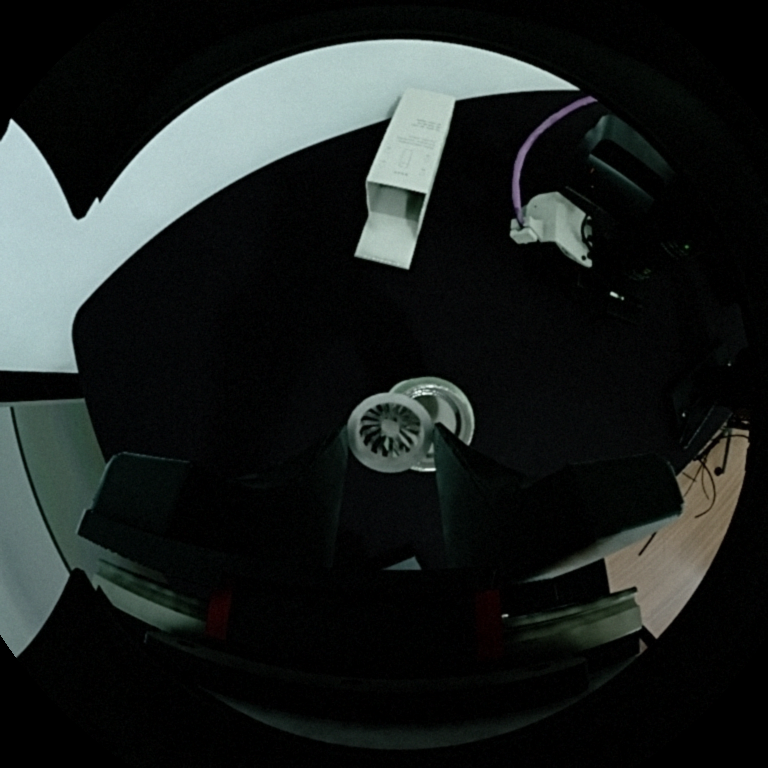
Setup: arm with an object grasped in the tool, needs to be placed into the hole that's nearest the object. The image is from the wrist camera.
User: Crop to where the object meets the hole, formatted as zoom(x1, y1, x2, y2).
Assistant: zoom(290, 260, 540, 510)
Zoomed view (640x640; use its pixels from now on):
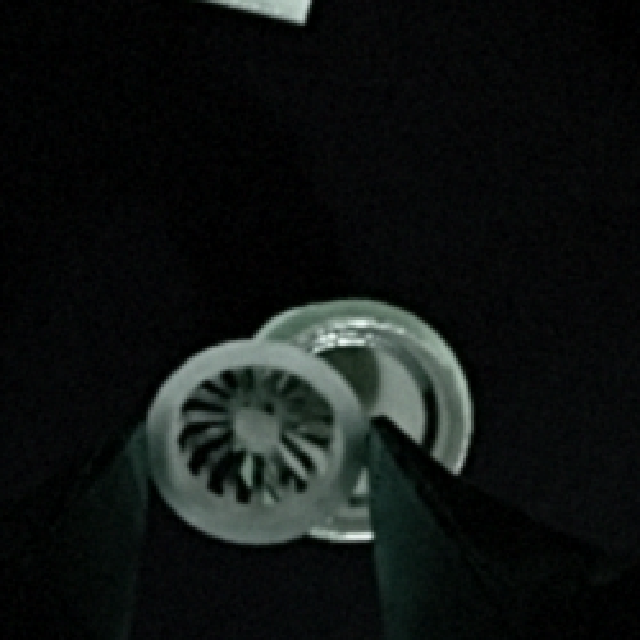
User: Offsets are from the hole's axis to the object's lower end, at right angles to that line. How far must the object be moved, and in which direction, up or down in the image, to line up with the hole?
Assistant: 6 mm down
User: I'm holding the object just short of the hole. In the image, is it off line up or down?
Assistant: up
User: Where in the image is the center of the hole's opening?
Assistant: (360, 431)
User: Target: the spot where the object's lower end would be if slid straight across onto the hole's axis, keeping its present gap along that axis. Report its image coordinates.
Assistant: (368, 440)
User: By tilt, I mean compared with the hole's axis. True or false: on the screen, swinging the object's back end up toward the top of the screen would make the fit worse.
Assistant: False
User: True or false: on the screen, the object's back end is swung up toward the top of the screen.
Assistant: False
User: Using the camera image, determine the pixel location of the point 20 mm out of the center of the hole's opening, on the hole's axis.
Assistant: (373, 445)
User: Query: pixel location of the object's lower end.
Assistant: (258, 414)
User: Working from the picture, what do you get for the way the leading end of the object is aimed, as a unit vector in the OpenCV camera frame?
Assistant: [0.05, -0.27, 0.96]
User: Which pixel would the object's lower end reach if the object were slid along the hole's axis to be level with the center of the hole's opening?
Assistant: (258, 407)
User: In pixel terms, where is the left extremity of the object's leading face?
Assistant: (184, 413)
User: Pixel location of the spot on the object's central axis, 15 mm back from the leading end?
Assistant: (256, 444)
